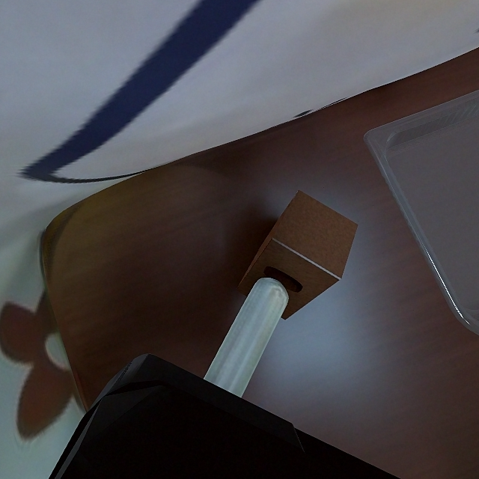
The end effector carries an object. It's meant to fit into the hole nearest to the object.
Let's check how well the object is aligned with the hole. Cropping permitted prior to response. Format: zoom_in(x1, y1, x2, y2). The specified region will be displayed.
zoom_in(160, 250, 320, 410)
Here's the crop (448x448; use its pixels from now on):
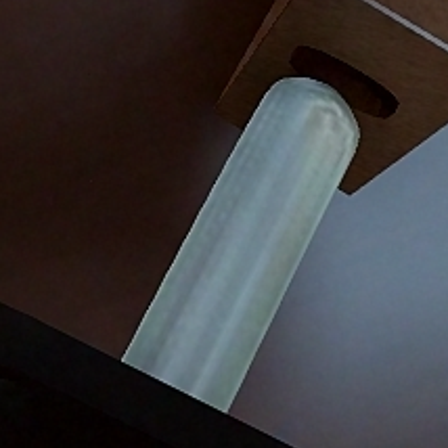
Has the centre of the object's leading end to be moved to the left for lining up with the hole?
No
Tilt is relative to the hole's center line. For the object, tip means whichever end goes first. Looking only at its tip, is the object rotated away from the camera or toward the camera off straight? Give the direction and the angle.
Away from the camera, 7°
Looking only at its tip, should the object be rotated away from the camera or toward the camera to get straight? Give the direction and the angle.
Toward the camera, 7°
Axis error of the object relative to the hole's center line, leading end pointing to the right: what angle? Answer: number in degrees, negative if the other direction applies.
2
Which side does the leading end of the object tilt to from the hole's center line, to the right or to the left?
Right
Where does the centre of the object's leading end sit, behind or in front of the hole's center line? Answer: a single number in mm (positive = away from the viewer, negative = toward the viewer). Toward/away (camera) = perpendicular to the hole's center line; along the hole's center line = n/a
-0.1
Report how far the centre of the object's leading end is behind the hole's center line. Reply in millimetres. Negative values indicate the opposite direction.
-0.1
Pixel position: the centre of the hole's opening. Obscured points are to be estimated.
(342,82)
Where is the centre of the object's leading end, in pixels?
(326,91)
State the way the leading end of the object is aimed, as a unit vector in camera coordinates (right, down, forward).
[0.45, -0.59, 0.67]
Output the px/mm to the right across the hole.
5.9
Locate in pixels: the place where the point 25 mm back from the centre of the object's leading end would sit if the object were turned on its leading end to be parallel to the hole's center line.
(267,216)
